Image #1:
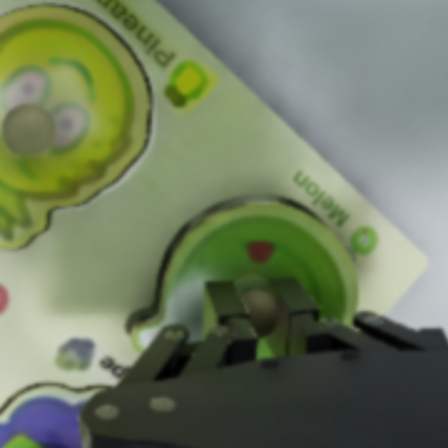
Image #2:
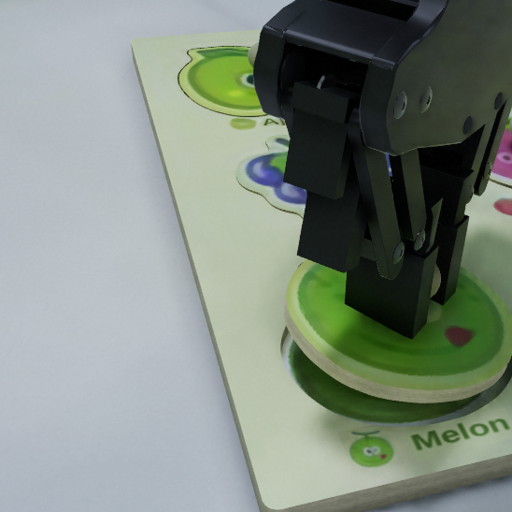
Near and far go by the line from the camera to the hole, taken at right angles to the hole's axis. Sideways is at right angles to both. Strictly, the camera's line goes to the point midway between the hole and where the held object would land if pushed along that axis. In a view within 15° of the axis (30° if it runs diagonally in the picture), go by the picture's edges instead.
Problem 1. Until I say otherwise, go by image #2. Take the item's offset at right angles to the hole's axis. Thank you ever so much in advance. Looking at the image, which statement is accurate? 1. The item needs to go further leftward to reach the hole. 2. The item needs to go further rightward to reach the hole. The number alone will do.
2
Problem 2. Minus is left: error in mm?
-1 mm
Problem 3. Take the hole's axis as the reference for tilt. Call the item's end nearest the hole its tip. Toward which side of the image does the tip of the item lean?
Left
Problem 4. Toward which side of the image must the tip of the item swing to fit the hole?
Right
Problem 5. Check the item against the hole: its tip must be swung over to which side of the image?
Right
